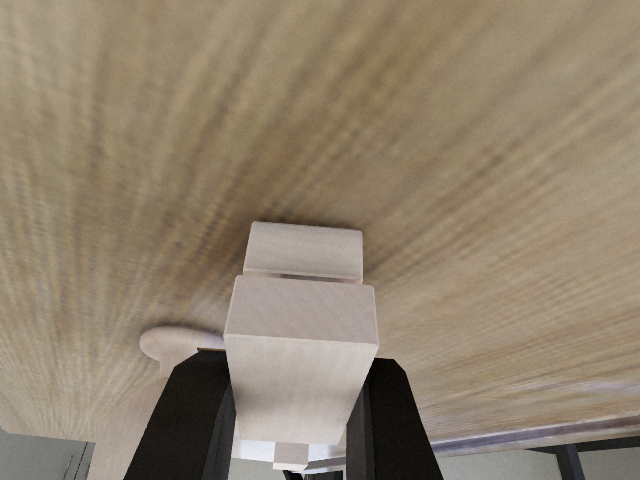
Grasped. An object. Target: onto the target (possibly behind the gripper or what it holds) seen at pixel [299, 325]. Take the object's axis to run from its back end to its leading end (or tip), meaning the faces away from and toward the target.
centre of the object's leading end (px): [298, 348]
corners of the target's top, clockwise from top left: [240, 270], [365, 280], [337, 360], [256, 354]
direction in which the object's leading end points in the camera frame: [0.02, -0.72, 0.69]
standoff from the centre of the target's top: 10.5 mm
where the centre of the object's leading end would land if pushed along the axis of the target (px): [301, 311]
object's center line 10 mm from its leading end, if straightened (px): [294, 387]
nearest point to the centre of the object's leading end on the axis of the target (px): [296, 359]
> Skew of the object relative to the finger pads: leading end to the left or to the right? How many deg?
0°
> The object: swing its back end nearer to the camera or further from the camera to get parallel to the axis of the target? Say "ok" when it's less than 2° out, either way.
further
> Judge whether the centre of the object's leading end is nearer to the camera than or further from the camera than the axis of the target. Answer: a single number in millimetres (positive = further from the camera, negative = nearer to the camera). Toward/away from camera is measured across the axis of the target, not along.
-9.8
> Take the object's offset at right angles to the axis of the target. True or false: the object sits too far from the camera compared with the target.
False
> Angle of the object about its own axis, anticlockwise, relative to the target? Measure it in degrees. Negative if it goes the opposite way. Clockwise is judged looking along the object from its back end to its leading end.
-1
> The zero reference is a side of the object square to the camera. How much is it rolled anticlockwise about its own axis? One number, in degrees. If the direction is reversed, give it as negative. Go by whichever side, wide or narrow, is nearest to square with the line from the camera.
-1
